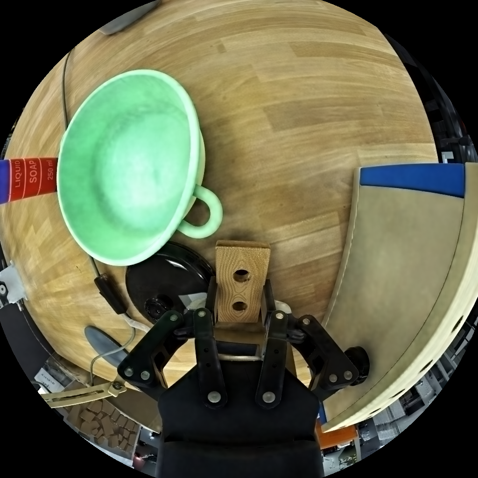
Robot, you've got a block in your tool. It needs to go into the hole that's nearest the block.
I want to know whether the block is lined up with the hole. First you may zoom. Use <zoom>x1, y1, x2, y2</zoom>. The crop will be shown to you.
<zoom>140, 180, 350, 390</zoom>
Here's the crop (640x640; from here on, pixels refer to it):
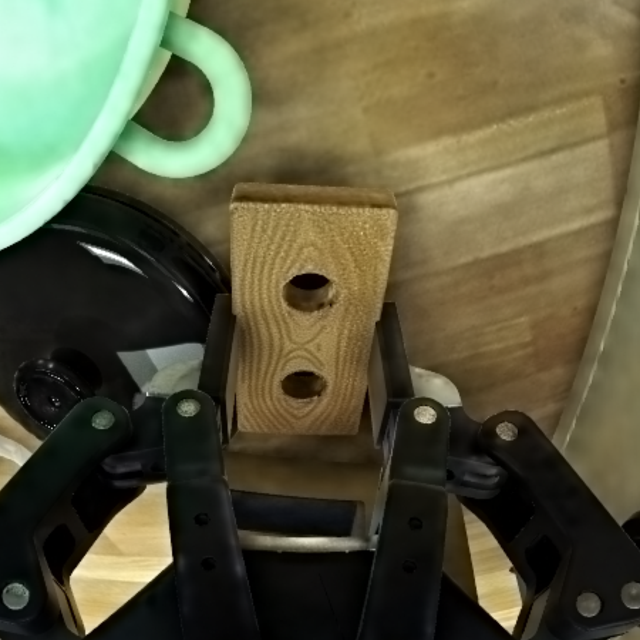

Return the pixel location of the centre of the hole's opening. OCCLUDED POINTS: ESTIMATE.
(291, 515)

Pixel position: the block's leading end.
(297, 423)

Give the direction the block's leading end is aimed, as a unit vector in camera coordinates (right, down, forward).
[-0.05, 0.89, 0.45]

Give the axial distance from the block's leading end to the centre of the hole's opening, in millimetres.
30.4 mm

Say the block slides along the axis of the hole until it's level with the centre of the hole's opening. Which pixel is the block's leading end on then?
(294, 479)

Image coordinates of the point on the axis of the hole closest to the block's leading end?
(295, 460)

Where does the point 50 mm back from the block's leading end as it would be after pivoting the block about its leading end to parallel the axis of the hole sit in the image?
(305, 299)

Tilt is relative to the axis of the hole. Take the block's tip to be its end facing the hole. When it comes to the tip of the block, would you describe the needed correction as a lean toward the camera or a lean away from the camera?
Toward

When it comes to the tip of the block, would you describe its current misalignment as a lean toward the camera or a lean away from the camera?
Away

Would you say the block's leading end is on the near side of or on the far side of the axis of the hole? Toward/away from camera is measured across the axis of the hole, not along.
Far side

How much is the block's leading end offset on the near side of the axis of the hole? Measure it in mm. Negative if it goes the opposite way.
-17.5

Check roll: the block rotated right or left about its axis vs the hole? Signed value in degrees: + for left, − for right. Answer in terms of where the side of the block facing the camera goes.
-5

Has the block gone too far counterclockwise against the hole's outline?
Yes

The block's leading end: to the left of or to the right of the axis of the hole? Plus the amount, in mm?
0.0 mm

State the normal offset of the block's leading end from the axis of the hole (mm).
17.5 mm
